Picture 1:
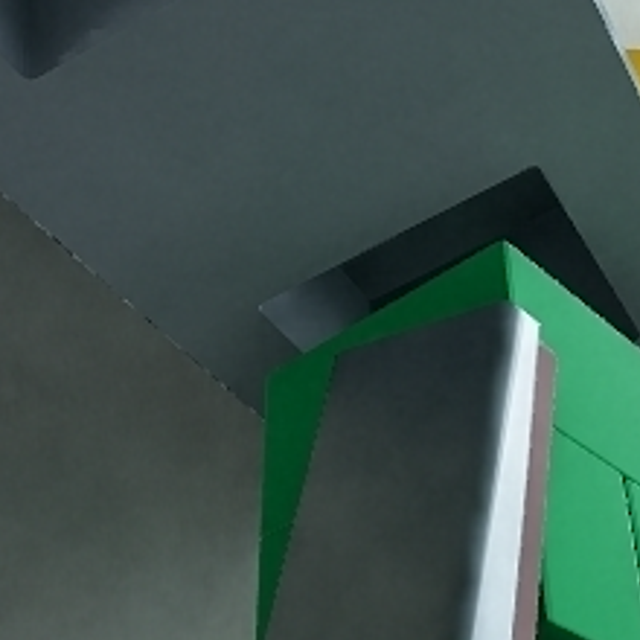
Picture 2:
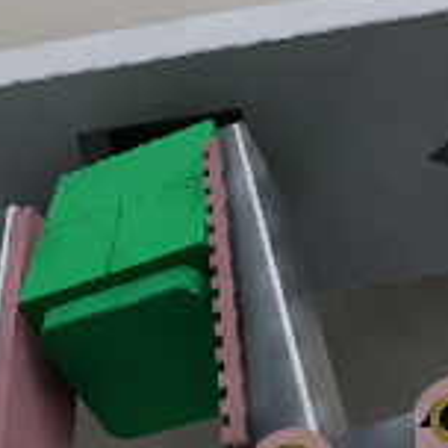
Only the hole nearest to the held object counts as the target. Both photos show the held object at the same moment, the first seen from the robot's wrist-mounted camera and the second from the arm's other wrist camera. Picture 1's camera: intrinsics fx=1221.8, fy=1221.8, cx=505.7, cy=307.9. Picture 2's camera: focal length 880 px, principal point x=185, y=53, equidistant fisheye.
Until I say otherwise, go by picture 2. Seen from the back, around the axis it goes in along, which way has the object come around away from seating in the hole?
Counterclockwise
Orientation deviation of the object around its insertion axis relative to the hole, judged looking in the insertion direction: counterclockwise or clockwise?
counterclockwise
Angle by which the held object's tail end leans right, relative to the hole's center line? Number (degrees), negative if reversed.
4
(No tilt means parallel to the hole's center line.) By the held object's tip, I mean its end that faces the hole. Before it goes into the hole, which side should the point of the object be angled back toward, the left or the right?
It should be angled back toward the right.
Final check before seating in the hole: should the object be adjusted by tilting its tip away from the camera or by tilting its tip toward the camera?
It should be adjusted by tilting its tip 8° away from the camera.
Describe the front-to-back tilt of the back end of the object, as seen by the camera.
Leaning away from the camera
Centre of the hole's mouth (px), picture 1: x=462, y=322
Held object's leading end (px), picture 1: x=475, y=376
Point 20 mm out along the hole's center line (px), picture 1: x=503, y=466
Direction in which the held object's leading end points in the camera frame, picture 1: [-0.09, -0.78, 0.62]
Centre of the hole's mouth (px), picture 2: x=173, y=198
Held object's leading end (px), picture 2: x=170, y=215
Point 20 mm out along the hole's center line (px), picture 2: x=161, y=242
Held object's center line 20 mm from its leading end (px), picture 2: x=162, y=278
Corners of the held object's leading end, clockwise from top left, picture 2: x=59, y=177, x=212, y=117, x=279, y=250, x=134, y=299
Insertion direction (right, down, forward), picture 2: [0.09, -0.24, 0.97]
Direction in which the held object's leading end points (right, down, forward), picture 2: [0.06, -0.39, 0.92]
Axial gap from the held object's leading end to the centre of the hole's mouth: 8 mm
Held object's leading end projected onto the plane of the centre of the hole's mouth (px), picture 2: x=174, y=199
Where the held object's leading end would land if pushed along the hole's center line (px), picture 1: x=461, y=325
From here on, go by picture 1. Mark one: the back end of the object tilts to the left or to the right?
left
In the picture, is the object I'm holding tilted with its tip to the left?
No
